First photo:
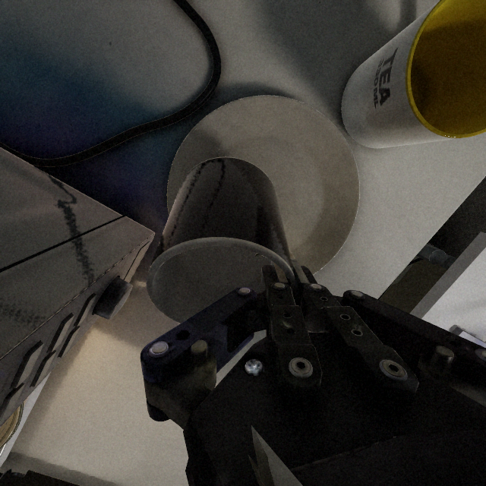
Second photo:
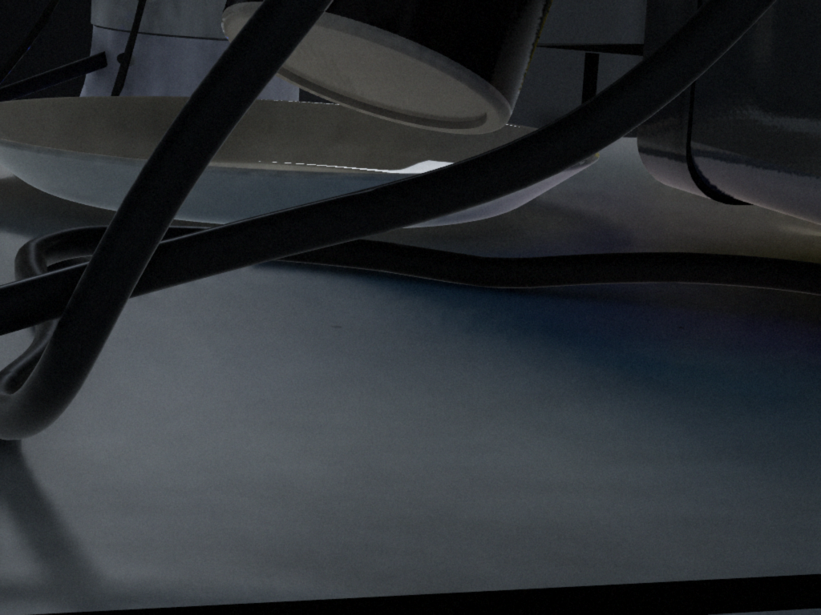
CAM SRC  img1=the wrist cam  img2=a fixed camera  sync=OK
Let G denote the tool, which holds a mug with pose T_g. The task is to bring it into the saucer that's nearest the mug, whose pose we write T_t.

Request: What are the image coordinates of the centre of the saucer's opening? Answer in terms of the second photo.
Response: [276, 130]

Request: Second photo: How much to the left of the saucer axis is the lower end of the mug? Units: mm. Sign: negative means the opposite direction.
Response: -23.7

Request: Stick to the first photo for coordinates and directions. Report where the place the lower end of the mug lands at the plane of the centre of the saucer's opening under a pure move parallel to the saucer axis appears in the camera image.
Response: [228, 199]

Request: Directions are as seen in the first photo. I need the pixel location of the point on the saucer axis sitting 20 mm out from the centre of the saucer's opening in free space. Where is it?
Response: [266, 207]

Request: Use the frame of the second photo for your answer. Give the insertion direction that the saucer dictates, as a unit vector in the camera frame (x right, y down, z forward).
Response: [-0.06, 0.98, 0.18]

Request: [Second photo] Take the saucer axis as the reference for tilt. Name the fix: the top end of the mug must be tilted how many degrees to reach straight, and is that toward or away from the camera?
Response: 19 degrees toward the camera

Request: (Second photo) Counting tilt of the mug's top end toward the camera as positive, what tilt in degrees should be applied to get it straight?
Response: 19°

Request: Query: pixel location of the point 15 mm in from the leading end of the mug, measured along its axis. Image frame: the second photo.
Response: [378, 29]

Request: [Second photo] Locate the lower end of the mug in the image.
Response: [361, 77]

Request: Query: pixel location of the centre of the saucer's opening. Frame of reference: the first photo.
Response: [264, 204]

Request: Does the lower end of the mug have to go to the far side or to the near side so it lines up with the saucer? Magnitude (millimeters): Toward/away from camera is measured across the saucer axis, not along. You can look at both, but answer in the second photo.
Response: far side, 25.5 mm

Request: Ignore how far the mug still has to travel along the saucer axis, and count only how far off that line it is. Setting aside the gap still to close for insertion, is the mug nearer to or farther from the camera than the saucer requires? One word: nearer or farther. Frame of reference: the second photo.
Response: nearer

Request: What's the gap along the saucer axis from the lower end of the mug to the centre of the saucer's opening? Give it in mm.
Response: 19.0 mm

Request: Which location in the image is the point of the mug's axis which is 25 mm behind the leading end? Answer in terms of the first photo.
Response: [227, 218]

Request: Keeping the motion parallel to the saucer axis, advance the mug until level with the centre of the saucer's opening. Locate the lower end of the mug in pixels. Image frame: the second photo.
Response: [358, 144]

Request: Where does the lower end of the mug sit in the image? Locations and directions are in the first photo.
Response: [228, 202]

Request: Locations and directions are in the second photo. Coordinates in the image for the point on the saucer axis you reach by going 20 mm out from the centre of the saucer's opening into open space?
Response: [279, 62]

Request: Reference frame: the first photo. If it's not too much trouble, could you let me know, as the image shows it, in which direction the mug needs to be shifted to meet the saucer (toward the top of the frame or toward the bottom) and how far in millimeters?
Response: Toward the bottom of the frame, 4.8 mm

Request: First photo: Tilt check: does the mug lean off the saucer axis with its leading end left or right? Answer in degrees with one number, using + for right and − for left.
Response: +1

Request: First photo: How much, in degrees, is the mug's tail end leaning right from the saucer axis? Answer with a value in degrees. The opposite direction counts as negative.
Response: -1
